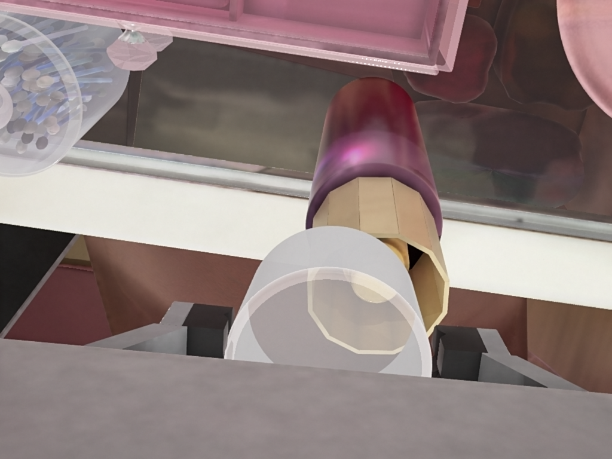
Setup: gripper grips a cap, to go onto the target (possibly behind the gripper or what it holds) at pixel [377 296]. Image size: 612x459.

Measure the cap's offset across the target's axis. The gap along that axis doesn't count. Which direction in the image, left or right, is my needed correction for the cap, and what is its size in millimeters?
Right, 14 mm

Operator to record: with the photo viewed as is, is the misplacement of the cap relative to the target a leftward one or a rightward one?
Leftward

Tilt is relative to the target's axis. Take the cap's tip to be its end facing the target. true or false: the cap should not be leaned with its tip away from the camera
true

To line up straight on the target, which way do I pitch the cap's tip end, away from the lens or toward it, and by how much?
Toward the lens, 14°

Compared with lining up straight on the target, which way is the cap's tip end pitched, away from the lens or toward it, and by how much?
Away from the lens, 14°
